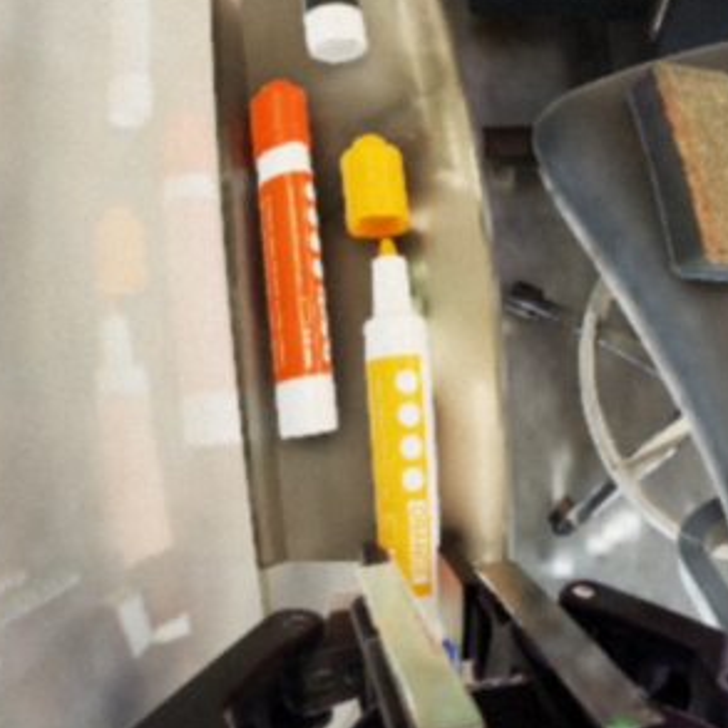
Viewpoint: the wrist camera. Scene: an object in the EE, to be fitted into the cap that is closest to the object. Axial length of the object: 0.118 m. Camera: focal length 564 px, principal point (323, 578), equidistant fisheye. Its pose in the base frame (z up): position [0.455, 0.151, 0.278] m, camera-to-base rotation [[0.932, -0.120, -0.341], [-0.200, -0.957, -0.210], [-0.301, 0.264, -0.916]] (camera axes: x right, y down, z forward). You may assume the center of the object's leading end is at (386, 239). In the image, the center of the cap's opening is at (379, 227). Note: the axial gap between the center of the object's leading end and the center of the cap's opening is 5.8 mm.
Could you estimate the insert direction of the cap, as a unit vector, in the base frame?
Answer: [0.10, 0.99, -0.06]
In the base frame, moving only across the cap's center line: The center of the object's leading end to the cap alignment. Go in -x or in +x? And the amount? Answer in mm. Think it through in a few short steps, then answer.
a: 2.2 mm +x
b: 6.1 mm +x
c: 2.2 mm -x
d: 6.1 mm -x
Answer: Move right ≈ -1.7 mm, along [0.98, -0.11, -0.17]
Move away from the camera ≈ 3.2 mm, along [-0.17, -0.04, -0.98]
x: -1.7 × 0.98 + 3.2 × -0.17 = -2.2 mm
Answer: c
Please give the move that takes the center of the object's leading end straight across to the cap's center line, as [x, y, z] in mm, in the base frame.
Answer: [-2.2, 0.1, -2.8]
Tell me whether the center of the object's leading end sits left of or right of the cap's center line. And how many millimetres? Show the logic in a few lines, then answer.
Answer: Leading end at (386, 239), cap at (379, 227)
Gap along the axis ≈ 5.8 mm
Pushed straight in, it lands at (384, 222)
Its miss has a component of 6.0 px right
Scale that way ≈ 3.51 px/mm
Offset = 6.0 / 3.51 = 1.7 mm
Answer: right, 1.7 mm
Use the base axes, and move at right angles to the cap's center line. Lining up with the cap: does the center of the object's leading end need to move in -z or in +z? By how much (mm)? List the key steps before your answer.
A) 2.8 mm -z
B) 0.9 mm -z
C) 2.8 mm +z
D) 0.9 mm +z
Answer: Move right ≈ -1.7 mm, along [0.98, -0.11, -0.17]
Move away from the camera ≈ 3.2 mm, along [-0.17, -0.04, -0.98]
z: -1.7 × -0.17 + 3.2 × -0.98 = -2.8 mm
Answer: A
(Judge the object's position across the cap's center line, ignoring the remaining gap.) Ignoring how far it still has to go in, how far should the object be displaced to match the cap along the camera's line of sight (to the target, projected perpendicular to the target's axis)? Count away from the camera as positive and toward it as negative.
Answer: +3.2 mm
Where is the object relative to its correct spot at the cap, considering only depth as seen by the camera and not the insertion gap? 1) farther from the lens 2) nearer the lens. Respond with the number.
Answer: 2
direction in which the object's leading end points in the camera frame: [-0.09, -0.97, -0.21]
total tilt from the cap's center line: 1°
